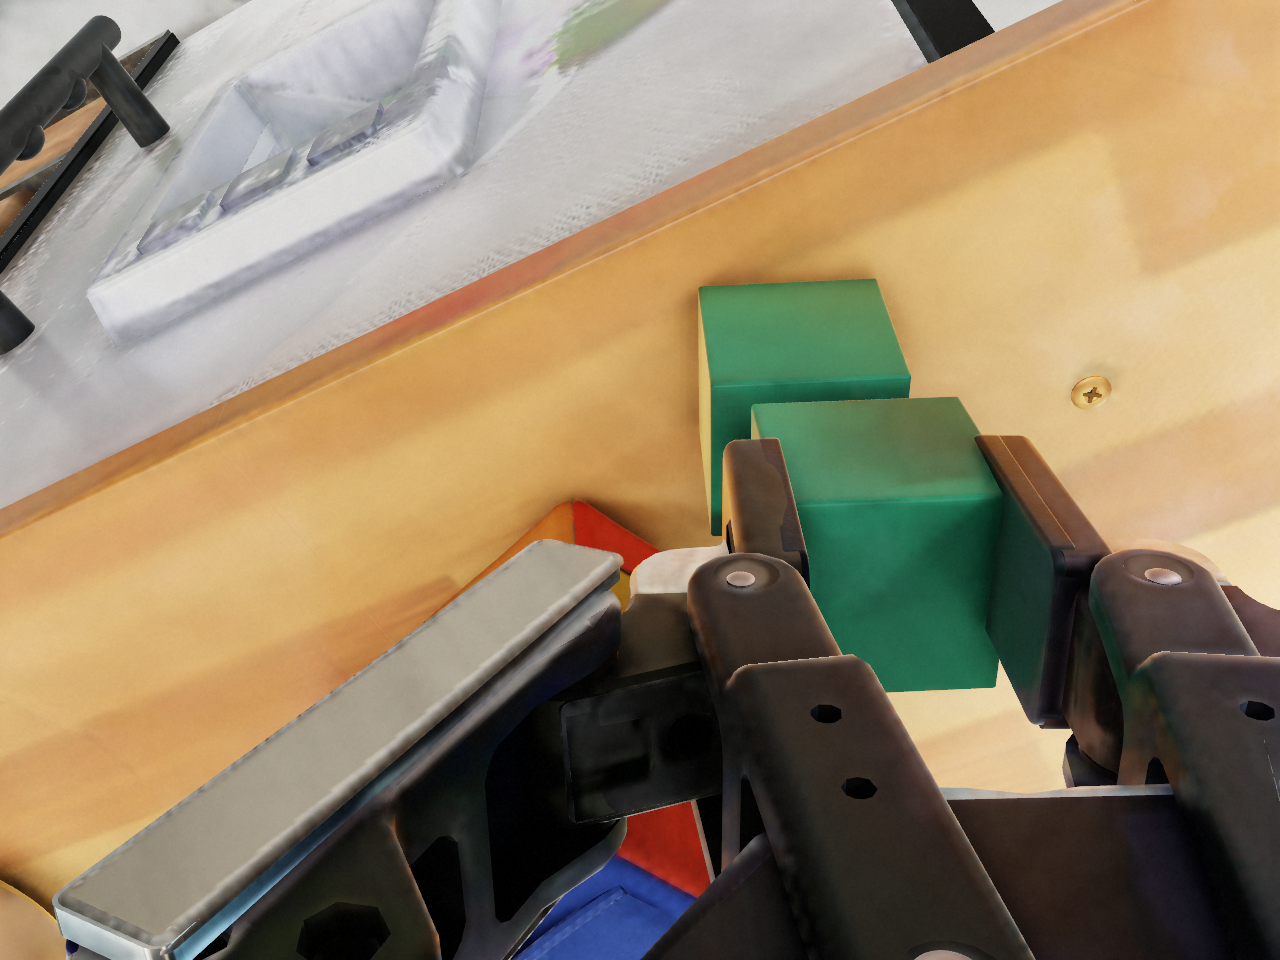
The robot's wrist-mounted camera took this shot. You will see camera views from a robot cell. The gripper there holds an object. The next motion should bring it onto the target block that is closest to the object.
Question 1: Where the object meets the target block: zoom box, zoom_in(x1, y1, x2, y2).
zoom_in(660, 350, 1170, 860)
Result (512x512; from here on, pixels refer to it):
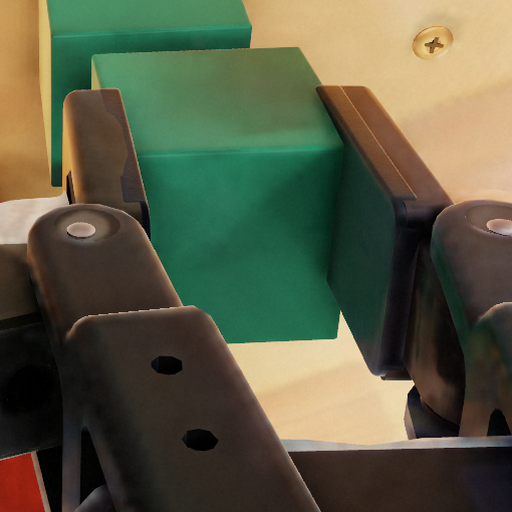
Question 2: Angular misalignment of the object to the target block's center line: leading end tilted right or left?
left
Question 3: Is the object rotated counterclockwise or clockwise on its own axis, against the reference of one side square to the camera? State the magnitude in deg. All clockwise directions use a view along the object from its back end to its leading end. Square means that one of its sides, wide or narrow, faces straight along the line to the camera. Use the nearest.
clockwise, 20.8°
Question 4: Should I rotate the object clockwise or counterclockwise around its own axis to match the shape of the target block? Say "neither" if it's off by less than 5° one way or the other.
neither
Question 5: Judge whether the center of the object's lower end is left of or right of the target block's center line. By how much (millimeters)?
right, 5.1 mm
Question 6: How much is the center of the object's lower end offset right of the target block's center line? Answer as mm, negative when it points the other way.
5.1
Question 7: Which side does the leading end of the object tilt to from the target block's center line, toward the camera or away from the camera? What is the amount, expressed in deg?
away, 9.5°
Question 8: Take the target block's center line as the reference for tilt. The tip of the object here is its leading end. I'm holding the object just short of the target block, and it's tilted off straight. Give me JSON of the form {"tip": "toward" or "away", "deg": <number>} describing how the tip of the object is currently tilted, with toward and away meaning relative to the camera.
{"tip": "away", "deg": 9.5}
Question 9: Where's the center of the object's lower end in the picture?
[190, 141]
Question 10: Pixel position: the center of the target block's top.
[147, 111]
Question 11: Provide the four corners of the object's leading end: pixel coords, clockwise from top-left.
[91, 52], [300, 44], [282, 222], [88, 230]
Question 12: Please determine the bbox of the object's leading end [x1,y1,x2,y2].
[88, 44, 300, 230]
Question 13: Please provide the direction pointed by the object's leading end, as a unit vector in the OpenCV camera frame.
[-0.03, -0.47, 0.88]
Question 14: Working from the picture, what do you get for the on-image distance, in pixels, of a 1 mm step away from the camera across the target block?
5.2
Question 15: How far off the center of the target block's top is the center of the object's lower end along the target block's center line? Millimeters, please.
9.3 mm
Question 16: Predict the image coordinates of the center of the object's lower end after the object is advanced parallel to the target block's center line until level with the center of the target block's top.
[180, 102]
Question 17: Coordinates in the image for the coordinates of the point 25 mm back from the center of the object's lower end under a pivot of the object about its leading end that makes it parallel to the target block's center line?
[221, 261]
